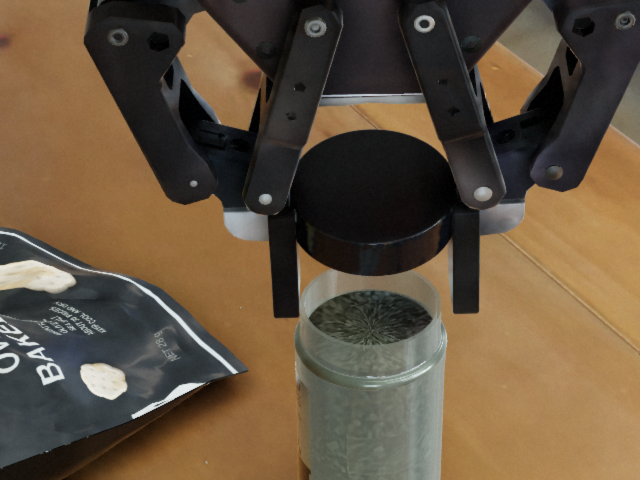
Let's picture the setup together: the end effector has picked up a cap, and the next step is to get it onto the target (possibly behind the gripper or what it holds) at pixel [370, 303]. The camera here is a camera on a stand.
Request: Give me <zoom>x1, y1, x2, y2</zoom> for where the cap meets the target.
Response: <zoom>210, 90, 540, 420</zoom>
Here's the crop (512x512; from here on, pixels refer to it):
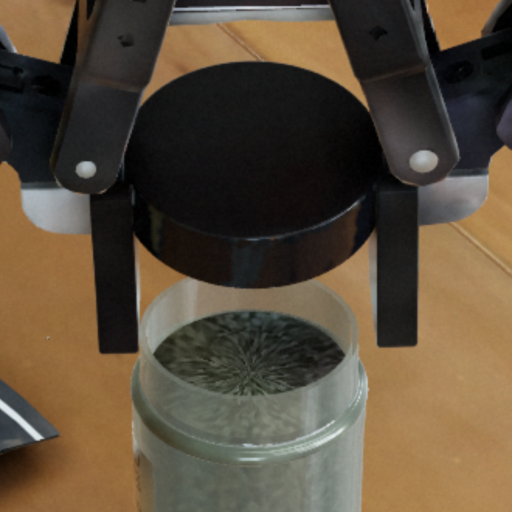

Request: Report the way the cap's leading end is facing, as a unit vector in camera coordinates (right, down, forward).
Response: [0.02, 0.71, 0.71]

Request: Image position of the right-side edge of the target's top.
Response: (360, 331)

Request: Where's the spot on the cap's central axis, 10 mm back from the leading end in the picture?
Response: (252, 155)

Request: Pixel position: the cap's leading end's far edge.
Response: (252, 109)

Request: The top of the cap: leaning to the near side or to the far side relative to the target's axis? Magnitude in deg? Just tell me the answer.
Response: 9° to the near side

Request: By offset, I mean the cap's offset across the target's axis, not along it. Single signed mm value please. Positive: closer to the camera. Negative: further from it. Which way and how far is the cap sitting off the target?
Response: 7

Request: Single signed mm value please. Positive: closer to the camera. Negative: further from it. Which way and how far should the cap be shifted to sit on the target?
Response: -7

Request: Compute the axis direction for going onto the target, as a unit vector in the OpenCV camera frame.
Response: [0.01, 0.81, 0.58]

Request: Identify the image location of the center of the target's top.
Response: (249, 330)
